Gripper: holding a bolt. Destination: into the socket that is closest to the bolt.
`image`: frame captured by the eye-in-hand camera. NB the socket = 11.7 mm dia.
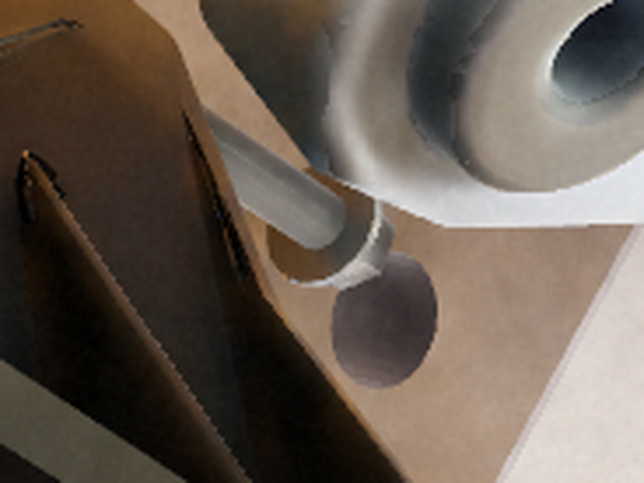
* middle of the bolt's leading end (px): (361, 248)
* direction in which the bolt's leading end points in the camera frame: [0.58, 0.44, 0.68]
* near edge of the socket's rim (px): (435, 334)
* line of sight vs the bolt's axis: 40°
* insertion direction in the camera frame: [0.69, 0.26, 0.67]
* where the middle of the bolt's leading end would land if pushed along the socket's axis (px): (434, 268)
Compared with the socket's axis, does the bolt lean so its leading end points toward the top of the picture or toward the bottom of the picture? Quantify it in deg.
12° down
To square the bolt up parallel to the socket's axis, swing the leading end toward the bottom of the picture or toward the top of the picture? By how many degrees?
12° up
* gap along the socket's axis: 9.4 mm
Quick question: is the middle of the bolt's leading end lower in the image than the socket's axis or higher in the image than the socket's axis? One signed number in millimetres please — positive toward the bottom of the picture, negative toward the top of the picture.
-5.2
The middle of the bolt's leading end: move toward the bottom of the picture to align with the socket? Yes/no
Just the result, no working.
yes
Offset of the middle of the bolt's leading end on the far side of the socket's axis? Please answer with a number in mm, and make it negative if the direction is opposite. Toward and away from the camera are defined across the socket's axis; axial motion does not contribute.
-4.1
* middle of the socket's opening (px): (383, 319)
